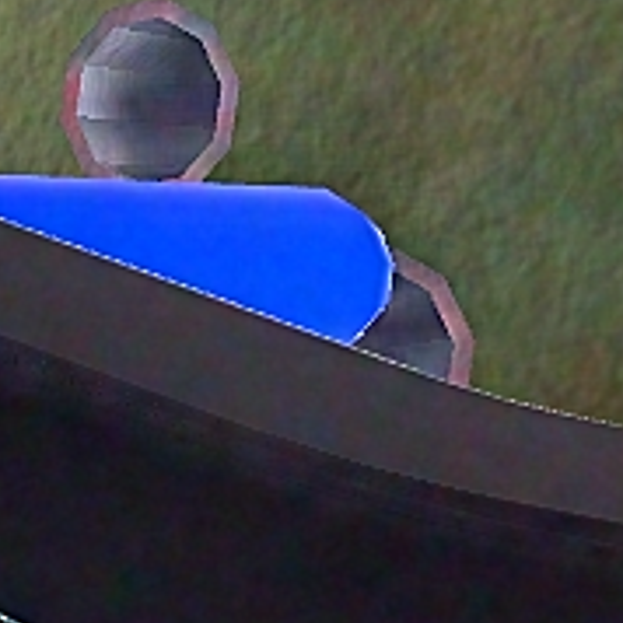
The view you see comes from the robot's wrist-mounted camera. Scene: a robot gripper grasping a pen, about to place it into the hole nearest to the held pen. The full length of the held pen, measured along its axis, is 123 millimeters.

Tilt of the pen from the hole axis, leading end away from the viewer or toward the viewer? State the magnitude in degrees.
15 degrees toward

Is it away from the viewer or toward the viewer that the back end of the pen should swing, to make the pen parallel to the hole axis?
Toward

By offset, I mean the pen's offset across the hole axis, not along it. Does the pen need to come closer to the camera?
No.

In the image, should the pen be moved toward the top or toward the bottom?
Bottom

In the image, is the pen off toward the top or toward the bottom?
Top

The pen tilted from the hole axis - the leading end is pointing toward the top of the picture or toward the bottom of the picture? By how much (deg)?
3 degrees down

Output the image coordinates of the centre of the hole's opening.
[369, 354]

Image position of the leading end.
[347, 272]

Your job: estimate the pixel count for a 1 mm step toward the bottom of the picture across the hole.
19.3

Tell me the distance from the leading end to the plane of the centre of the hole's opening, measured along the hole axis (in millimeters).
9.0

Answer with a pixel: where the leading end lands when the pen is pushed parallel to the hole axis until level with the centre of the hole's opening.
[419, 268]

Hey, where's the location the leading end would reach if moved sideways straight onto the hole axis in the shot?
[293, 367]
